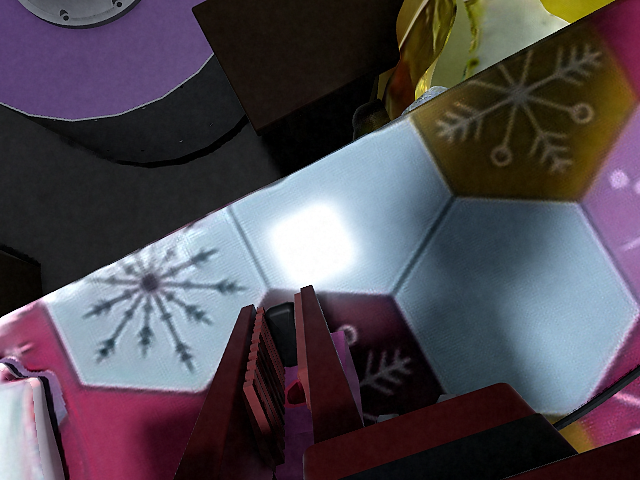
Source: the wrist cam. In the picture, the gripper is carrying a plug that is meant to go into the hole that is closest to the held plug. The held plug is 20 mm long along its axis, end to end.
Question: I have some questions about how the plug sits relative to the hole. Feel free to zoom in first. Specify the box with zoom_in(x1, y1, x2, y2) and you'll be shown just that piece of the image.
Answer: zoom_in(200, 270, 370, 440)
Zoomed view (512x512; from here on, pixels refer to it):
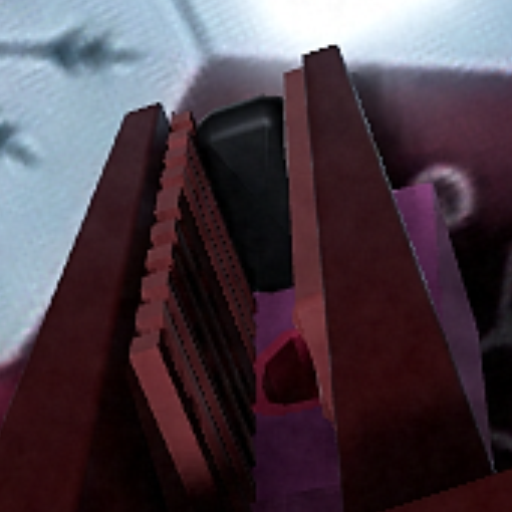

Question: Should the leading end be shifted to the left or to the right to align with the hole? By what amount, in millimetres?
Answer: 0.2 mm left

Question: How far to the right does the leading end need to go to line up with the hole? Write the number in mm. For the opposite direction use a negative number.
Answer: -0.2

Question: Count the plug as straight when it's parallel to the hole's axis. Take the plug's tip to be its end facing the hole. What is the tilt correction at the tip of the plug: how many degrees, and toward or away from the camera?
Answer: 9° away from the camera

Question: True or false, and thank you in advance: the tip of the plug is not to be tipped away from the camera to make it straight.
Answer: False

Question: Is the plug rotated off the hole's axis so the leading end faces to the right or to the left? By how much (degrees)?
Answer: 0°

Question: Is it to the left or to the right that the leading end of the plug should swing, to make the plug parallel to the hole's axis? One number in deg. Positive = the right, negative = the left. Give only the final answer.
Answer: 0

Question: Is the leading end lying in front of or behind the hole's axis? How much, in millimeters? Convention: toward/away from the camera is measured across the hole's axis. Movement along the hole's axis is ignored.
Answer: 4.2 mm in front

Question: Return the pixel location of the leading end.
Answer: (299,280)

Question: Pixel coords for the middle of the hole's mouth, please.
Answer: (327,361)

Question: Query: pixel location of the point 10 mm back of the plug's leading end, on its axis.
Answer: (268,193)

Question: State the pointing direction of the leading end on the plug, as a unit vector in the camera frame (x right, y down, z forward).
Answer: [0.31, 0.93, 0.20]

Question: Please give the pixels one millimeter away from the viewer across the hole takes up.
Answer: 6.1

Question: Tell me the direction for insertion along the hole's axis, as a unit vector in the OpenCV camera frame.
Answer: [0.27, 0.90, 0.34]

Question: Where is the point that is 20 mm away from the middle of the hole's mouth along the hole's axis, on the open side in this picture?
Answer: (273,211)

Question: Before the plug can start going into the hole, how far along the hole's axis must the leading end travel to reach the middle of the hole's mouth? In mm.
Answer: 13.9 mm

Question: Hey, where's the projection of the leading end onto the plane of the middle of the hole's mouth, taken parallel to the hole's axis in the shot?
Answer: (337,385)

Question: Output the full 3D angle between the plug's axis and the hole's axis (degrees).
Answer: 9
